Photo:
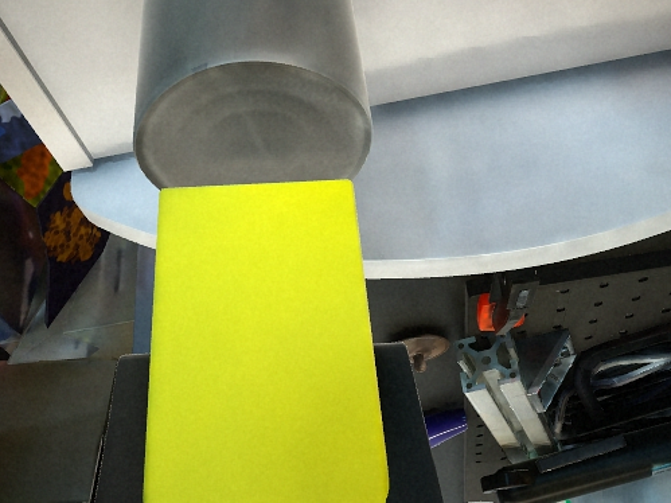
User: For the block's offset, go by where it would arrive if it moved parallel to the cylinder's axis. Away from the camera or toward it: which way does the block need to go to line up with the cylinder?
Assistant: away
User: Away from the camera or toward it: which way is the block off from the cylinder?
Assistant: toward
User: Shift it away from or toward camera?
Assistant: Away
